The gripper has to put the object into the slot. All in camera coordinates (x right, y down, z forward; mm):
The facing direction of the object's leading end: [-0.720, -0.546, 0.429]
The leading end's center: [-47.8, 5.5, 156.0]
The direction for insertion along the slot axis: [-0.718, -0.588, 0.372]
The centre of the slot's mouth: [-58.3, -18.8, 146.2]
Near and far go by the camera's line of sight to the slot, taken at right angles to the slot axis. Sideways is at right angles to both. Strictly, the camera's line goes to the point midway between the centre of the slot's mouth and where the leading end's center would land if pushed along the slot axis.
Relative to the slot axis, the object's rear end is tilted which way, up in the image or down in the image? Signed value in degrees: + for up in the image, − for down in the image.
1
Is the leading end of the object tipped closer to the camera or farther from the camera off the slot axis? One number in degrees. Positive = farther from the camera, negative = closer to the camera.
4
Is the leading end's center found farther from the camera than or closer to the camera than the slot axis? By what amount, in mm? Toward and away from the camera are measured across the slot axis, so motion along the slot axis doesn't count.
Farther, 20.2 mm
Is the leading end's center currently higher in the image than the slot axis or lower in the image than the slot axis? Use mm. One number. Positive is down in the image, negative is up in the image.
7.8
